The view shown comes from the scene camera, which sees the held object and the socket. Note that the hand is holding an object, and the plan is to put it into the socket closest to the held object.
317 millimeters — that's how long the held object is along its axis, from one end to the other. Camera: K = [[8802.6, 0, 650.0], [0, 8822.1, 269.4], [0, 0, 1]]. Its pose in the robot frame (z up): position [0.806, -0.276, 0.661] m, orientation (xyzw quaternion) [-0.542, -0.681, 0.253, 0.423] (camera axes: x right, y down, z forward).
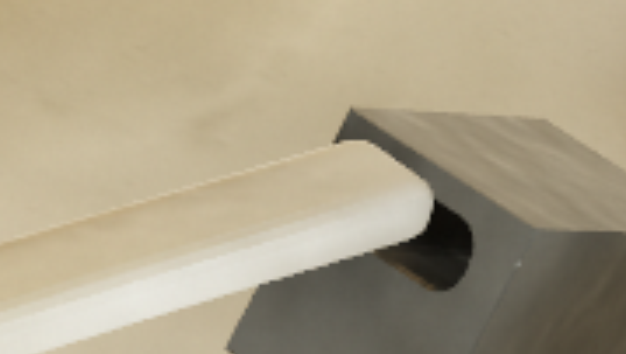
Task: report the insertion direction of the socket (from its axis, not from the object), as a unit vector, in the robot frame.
[-0.79, 0.50, -0.35]
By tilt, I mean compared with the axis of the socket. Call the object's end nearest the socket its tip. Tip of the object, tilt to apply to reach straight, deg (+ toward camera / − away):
-14°
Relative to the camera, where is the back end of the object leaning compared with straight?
Away from the camera
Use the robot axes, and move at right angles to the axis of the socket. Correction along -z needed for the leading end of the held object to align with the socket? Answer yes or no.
Yes
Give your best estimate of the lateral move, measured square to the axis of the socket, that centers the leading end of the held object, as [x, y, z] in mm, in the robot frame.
[3.3, 1.7, -4.9]
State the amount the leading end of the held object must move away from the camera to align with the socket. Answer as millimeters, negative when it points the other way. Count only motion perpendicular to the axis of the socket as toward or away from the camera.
-0.3
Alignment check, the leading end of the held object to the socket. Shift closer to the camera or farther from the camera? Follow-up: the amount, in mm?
0.3 mm closer
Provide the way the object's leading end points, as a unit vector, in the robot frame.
[-0.79, 0.62, -0.03]
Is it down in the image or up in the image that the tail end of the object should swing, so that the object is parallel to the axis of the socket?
Up
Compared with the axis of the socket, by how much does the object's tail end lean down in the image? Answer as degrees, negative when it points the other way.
14
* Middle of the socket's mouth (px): (415, 234)
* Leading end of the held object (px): (398, 183)
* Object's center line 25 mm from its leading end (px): (264, 227)
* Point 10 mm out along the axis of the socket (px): (379, 233)
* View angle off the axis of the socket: 26°
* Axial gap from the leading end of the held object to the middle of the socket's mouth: 4.8 mm
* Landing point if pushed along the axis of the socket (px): (415, 184)
